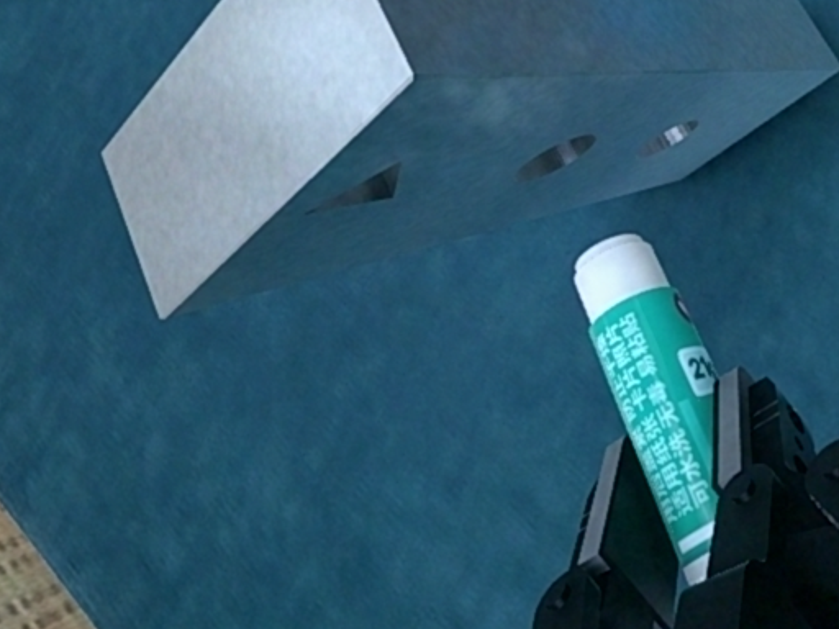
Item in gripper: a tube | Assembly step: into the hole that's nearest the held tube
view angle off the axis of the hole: 76°
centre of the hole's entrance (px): (555, 158)
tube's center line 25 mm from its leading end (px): (647, 341)
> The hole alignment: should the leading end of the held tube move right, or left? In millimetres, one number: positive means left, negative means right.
0.8
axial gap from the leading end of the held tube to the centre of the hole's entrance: 30.0 mm
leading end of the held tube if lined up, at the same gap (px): (606, 256)
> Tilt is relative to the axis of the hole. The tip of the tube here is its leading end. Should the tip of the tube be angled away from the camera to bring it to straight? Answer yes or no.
no
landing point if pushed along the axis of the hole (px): (557, 155)
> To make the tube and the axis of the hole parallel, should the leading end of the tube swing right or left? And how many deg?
4° left
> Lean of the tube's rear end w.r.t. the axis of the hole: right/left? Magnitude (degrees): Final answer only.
4° left
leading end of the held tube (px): (609, 254)
